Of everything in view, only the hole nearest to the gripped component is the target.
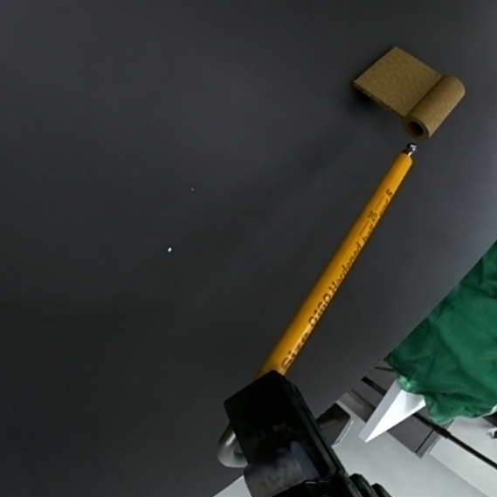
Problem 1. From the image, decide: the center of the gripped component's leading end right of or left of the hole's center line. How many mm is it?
4.4 mm right
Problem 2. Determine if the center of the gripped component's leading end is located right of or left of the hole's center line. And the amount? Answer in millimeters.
4.4 mm right
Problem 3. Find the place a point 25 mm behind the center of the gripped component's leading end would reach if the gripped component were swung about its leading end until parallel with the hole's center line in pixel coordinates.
(384, 179)
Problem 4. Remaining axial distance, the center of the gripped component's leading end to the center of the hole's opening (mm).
3.0 mm
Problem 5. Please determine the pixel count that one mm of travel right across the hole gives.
2.1
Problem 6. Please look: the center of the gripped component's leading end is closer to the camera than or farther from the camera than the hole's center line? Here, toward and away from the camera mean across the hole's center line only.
farther
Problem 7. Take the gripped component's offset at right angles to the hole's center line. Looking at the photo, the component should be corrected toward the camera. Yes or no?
Yes
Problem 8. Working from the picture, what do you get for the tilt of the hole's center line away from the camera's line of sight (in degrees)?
53
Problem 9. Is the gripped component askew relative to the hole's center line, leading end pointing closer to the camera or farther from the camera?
farther
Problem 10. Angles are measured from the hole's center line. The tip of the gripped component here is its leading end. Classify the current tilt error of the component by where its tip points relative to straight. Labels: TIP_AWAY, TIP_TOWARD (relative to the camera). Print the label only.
TIP_AWAY
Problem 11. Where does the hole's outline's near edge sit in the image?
(418, 124)
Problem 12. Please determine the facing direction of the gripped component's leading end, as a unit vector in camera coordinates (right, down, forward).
[0.50, -0.79, 0.36]
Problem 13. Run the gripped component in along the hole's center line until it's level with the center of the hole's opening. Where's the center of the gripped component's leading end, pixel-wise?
(416, 141)
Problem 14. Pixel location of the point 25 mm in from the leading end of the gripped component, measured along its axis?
(393, 178)
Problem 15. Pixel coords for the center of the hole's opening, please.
(415, 128)
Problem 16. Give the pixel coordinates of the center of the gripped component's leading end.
(413, 145)
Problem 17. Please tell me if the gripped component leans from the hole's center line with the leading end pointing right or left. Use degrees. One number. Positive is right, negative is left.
-5
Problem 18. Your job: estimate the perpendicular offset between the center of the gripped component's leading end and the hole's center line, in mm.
9.1
